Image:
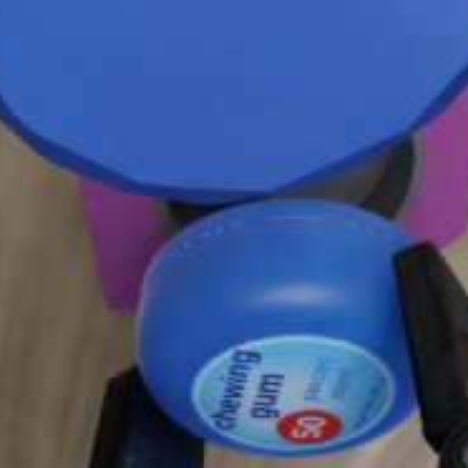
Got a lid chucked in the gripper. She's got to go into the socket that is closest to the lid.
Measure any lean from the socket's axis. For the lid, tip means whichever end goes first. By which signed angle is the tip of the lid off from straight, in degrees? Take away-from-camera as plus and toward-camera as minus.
+5°
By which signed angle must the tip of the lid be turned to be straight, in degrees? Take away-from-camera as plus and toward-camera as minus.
-5°
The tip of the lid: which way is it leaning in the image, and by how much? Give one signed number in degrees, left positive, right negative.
-15°
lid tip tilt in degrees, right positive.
15
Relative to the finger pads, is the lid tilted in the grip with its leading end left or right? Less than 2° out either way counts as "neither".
neither
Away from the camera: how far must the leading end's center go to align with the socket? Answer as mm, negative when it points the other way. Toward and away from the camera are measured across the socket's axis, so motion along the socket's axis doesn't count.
4
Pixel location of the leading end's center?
(291, 307)
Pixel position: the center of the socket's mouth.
(295, 189)
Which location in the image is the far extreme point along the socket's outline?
(329, 270)
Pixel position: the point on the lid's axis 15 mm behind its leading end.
(293, 371)
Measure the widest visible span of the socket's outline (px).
257 px
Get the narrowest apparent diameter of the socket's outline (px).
196 px
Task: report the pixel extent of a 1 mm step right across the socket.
4.5
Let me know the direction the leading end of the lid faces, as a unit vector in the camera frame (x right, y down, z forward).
[-0.08, -0.49, 0.87]
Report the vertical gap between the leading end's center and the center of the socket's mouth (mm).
35 mm
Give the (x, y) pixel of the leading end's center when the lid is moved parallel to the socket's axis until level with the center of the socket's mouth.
(245, 196)
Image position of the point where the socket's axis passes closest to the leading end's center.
(348, 296)
